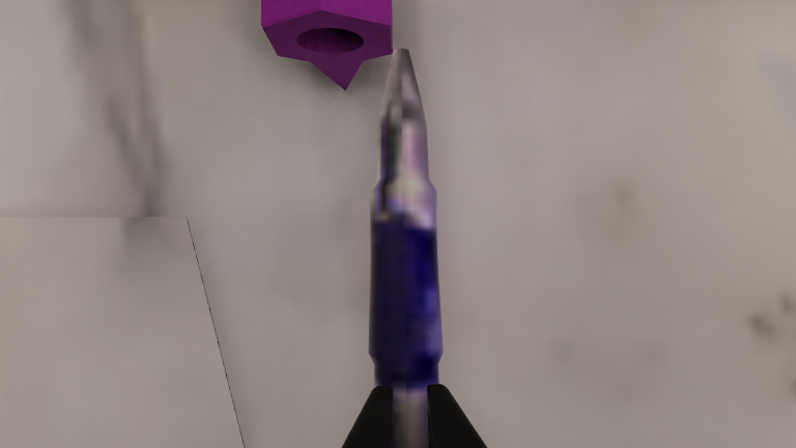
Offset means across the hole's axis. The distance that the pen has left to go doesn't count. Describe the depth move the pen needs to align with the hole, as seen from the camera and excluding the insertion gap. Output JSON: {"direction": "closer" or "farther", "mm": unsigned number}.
{"direction": "farther", "mm": 9.5}
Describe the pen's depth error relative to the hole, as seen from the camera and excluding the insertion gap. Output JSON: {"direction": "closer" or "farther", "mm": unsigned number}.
{"direction": "closer", "mm": 9.5}
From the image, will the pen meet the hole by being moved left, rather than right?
Yes
